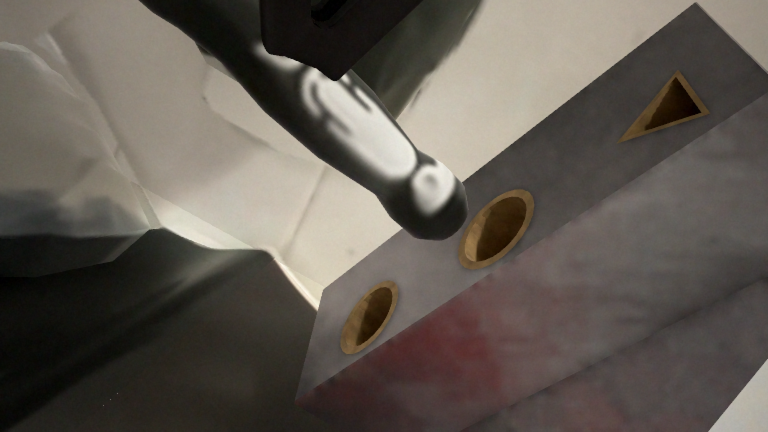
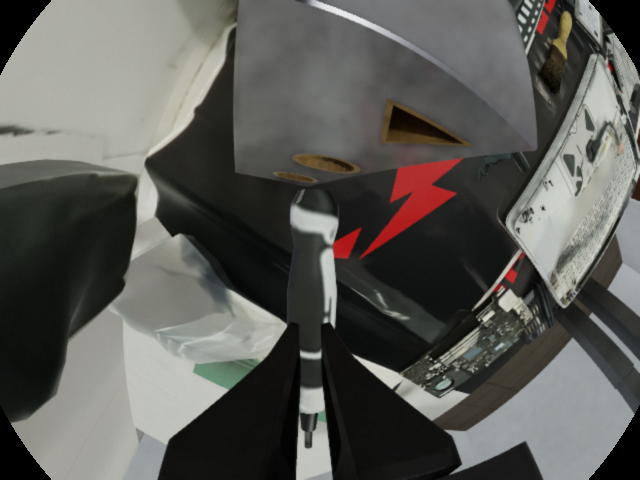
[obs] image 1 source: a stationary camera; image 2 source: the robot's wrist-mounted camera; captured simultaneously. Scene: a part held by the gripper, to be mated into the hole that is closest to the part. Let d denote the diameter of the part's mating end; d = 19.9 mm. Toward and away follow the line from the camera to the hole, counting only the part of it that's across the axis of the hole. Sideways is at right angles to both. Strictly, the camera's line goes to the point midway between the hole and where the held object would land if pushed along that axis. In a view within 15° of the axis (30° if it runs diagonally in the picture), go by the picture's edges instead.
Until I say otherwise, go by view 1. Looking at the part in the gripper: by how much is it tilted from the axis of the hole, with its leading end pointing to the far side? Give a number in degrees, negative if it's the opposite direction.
9.0
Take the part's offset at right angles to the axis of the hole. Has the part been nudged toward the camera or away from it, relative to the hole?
Away from it
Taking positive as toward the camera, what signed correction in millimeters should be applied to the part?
+3.3 mm
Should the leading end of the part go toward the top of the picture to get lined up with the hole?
yes
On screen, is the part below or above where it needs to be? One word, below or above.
below
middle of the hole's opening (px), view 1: (494, 228)
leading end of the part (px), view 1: (447, 219)
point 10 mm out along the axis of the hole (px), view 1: (470, 207)
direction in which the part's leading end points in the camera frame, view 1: [0.66, 0.57, 0.50]
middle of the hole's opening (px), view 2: (326, 164)
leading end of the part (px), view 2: (315, 192)
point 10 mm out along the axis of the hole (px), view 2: (321, 188)
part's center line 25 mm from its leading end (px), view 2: (313, 252)
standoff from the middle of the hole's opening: 10.9 mm
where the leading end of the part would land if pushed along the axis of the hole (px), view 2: (320, 166)
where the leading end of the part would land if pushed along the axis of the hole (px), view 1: (474, 242)
